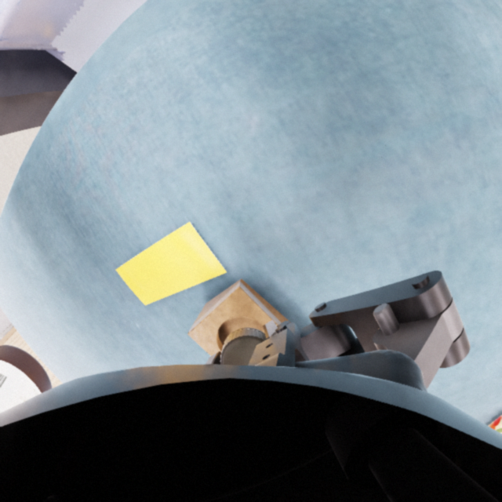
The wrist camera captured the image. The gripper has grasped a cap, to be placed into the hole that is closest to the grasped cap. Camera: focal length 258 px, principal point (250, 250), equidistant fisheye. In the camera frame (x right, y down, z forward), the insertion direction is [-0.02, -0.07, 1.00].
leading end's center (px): (248, 352)
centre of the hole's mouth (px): (242, 340)
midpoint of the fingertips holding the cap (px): (250, 355)
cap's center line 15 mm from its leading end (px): (248, 360)
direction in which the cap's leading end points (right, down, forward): [-0.02, 0.09, 1.00]
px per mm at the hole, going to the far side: 1.3
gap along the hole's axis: 27 mm
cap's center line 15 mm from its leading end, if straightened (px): (249, 364)
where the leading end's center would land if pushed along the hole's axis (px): (248, 334)
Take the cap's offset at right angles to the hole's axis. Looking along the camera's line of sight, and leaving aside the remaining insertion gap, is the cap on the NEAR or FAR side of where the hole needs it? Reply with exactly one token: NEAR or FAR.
NEAR
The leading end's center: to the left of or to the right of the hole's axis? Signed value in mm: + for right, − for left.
4
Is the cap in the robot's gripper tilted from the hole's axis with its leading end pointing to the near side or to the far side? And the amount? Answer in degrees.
far side, 9 degrees
